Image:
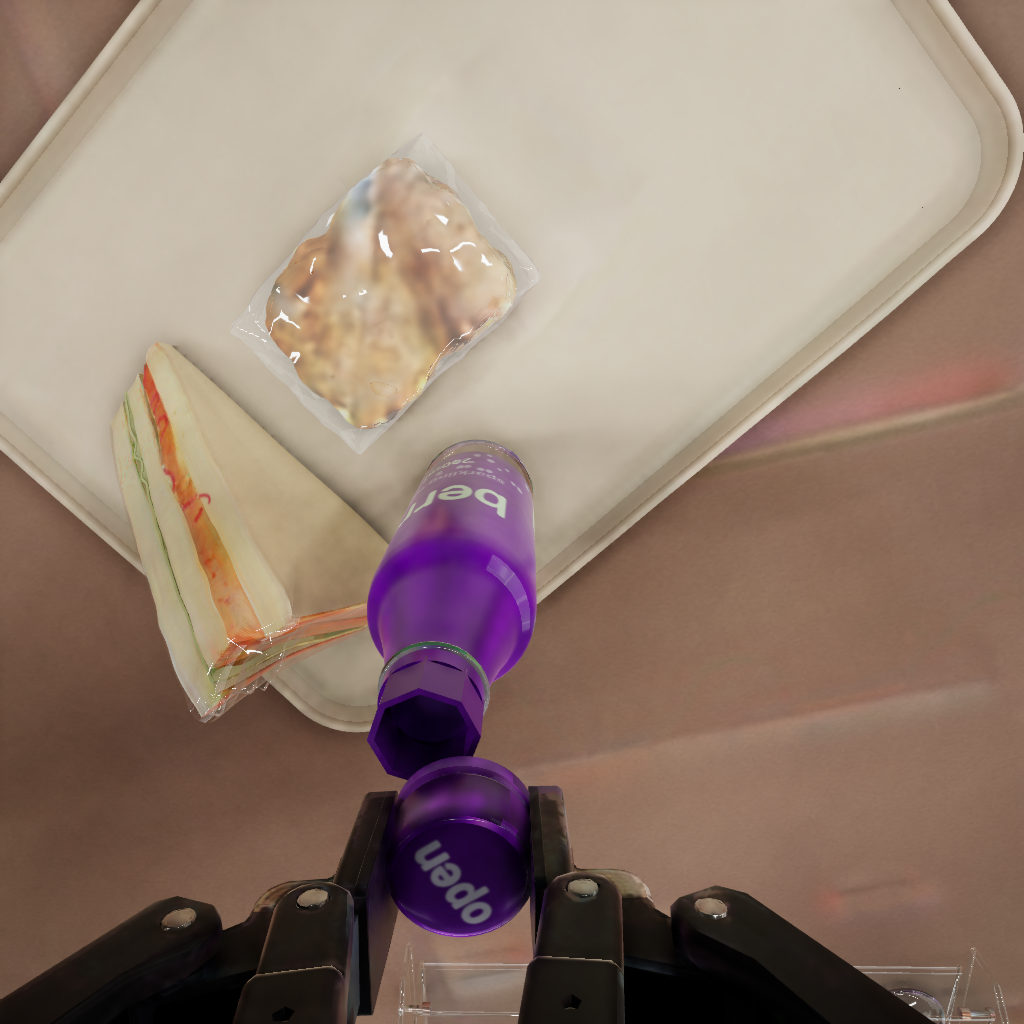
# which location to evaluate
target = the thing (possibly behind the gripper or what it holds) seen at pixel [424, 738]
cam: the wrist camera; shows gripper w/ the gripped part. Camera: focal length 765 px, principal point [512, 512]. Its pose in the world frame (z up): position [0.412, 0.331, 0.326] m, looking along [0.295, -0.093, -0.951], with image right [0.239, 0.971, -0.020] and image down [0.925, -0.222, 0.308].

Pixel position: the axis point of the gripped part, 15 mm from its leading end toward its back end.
[460, 870]

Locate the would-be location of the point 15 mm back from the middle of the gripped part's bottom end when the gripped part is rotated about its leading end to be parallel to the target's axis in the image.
[458, 873]

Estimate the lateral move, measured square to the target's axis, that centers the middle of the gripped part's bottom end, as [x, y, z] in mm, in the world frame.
[-15.1, -5.5, 0.0]

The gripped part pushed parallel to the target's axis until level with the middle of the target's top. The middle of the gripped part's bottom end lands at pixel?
[467, 792]

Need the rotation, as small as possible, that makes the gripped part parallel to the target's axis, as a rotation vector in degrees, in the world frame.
[2, 2, 0]

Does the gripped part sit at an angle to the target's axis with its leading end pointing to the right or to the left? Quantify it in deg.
Left, 1 degree

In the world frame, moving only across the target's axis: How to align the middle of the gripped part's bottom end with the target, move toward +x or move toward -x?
-x

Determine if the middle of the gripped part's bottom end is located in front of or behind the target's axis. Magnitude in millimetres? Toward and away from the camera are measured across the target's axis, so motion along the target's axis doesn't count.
Behind, 12 mm

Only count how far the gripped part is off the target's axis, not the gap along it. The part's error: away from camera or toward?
Away from the camera.

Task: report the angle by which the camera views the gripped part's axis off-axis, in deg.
37 degrees

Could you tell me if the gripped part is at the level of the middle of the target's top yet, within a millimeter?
No

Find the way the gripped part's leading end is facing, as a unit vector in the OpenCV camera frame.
[-0.01, -0.26, 0.96]

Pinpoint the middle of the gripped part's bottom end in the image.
[464, 818]

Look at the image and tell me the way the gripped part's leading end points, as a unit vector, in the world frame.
[0.04, -0.04, -1.00]

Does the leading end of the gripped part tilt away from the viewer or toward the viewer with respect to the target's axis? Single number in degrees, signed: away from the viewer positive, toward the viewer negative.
+3

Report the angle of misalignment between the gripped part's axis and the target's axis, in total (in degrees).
3 degrees
